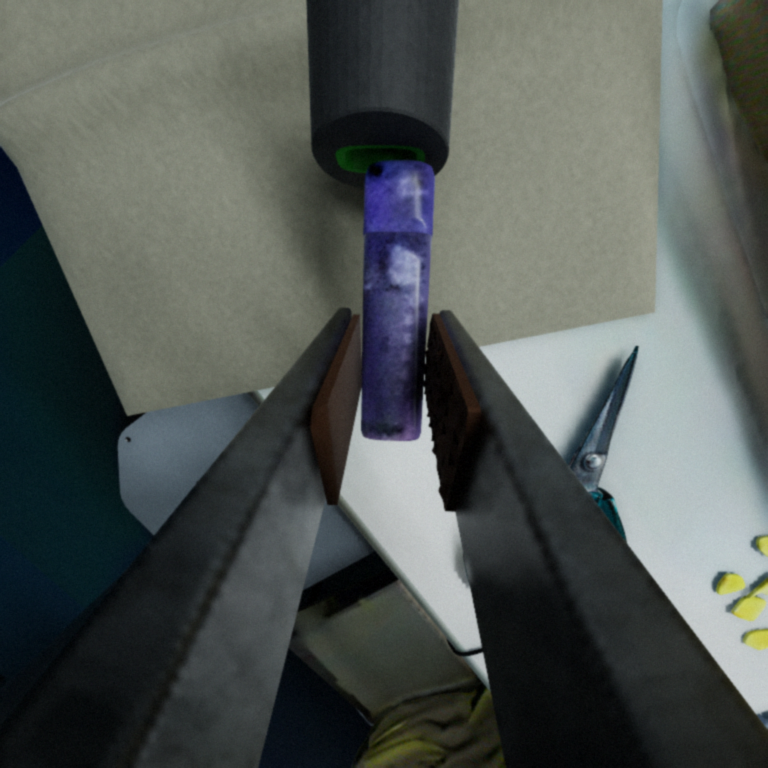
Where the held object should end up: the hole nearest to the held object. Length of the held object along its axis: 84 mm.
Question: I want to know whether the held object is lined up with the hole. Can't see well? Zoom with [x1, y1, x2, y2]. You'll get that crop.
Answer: [240, 30, 660, 450]
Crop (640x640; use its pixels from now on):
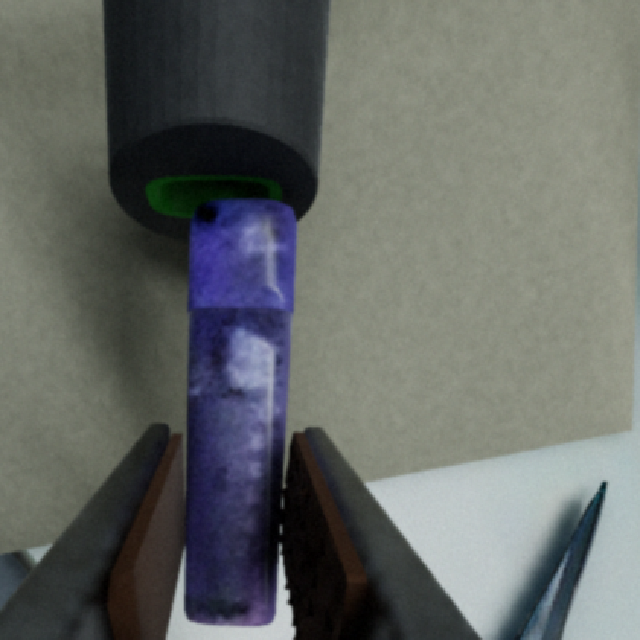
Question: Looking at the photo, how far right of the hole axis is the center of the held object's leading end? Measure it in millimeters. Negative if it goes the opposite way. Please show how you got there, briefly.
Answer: Leading end at [243, 212], hole at [214, 198]
Gap along the axis ≈ 3.1 mm
Pushed straight in, it lands at [244, 193]
Its miss has a component of 30.2 px right
Scale that way ≈ 5.1 px/mm
Offset = 30.2 / 5.1 = 5.9 mm
Final answer: +5.9
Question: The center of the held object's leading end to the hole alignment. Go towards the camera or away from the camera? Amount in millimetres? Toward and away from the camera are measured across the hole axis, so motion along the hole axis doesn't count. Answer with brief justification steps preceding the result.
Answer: Leading end at [243, 212], hole at [214, 198]
Gap along the axis ≈ 3.1 mm
Pushed straight in, it lands at [244, 193]
Its miss has a component of 5.5 px towards the camera
Scale that way ≈ 2.96 px/mm
Offset = 5.5 / 2.96 = 1.9 mm
Final answer: 1.9 mm away
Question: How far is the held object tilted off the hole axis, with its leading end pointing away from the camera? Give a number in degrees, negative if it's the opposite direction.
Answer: +4
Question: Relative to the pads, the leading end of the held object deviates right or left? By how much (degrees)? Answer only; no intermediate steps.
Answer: 0 degrees
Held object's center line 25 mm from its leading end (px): [239, 348]
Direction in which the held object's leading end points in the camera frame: [0.03, -0.98, -0.17]
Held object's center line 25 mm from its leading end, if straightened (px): [239, 350]
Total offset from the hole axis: 6.2 mm
